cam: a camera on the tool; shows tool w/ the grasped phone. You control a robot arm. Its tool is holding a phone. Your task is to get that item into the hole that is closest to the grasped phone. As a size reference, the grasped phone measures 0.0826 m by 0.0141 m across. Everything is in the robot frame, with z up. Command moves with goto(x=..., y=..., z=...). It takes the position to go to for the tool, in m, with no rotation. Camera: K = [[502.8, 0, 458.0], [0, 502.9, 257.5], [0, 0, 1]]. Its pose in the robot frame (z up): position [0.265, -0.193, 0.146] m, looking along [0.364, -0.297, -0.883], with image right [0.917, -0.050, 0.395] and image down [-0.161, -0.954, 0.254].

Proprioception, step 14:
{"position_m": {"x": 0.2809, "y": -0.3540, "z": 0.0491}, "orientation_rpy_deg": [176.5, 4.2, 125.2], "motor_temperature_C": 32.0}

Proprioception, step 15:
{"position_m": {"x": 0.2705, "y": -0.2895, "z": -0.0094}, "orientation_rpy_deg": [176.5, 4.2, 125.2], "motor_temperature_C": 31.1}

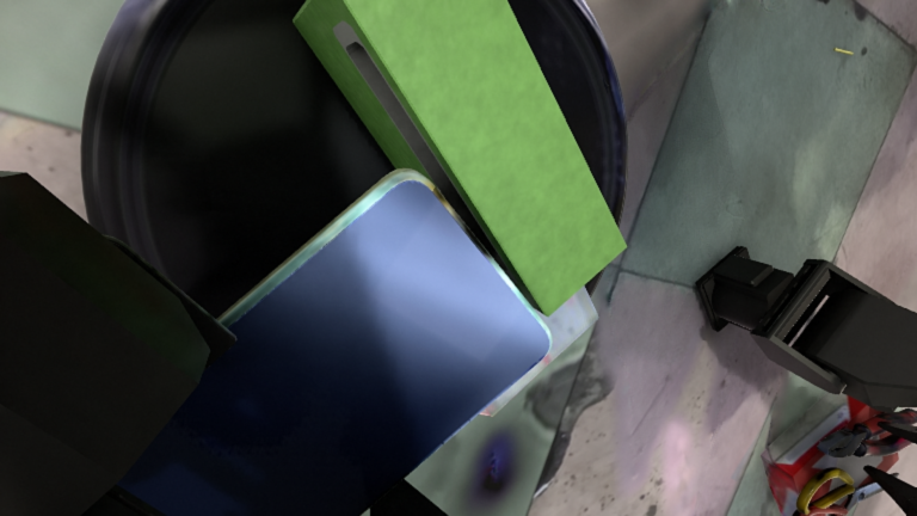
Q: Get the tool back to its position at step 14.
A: goto(x=0.2809, y=-0.3540, z=0.0491)
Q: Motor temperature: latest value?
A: 31.1 C
